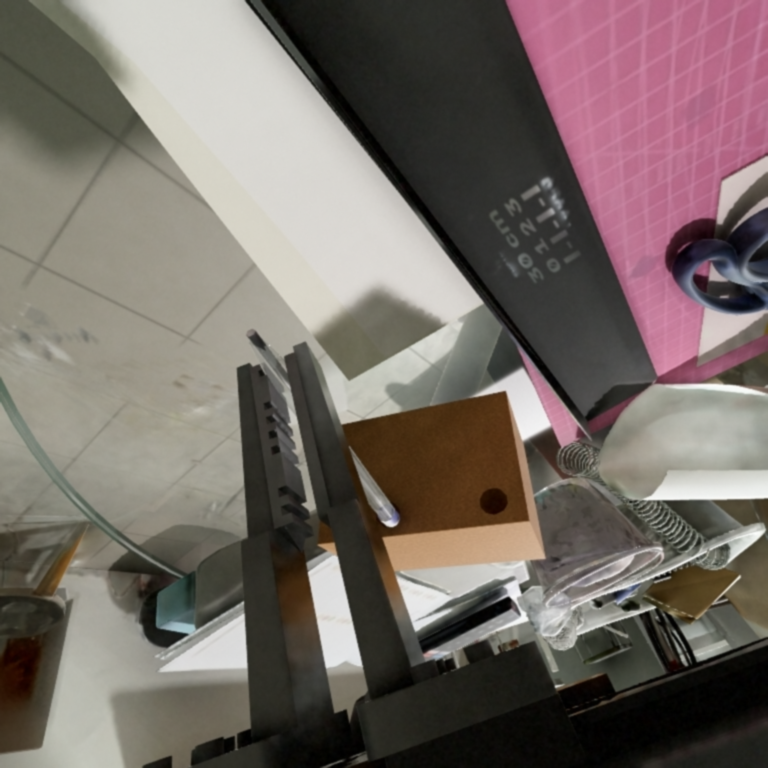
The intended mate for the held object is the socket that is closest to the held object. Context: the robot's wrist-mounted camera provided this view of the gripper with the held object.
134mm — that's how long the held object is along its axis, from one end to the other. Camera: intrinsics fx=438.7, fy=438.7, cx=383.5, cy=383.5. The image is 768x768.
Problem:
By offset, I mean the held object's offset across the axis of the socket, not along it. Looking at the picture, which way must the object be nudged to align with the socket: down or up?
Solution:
Up
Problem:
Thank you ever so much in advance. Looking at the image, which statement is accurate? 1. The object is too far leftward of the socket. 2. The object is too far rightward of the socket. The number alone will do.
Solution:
2
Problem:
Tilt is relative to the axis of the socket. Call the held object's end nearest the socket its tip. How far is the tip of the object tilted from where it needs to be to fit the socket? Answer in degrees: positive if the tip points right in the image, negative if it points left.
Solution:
-8°
